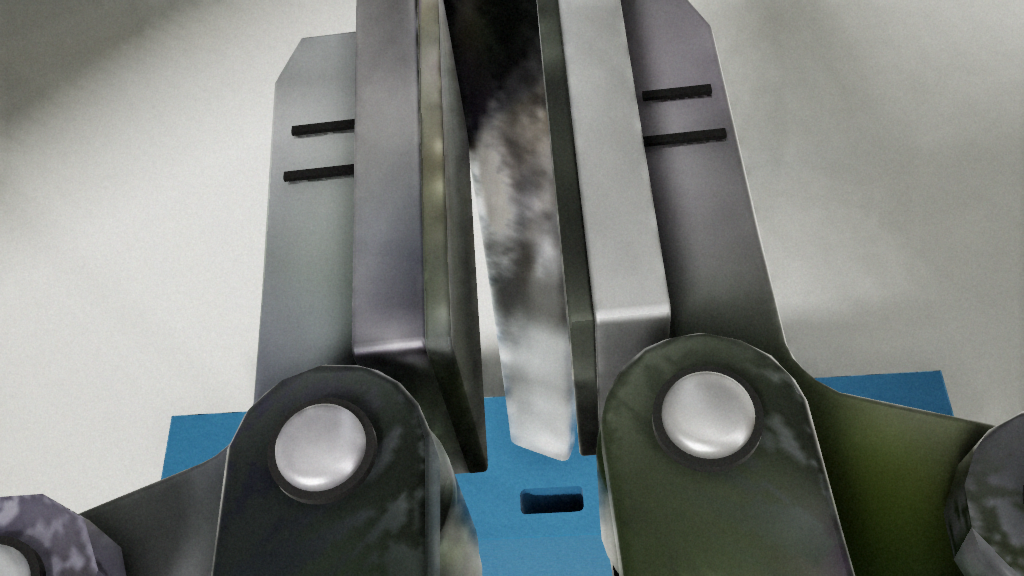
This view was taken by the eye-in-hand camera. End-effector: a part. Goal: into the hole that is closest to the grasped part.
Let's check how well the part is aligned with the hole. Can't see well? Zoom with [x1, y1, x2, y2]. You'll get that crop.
[430, 300, 690, 560]
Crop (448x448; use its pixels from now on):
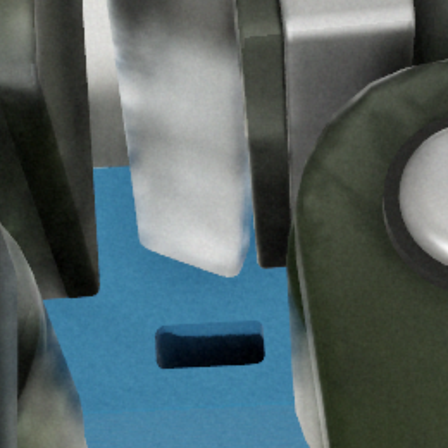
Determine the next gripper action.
Turn the part 24.1° anticlockwise, as seen from its back end. Then push it straight in.
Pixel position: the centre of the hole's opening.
(209, 344)
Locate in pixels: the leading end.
(194, 247)
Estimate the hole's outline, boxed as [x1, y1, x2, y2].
[154, 319, 265, 369]
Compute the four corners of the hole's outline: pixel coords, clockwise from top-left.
(154, 325), (262, 319), (265, 363), (156, 369)
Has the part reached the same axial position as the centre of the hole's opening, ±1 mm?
No
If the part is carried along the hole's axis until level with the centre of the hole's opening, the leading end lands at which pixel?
(209, 348)
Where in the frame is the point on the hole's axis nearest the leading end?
(195, 243)
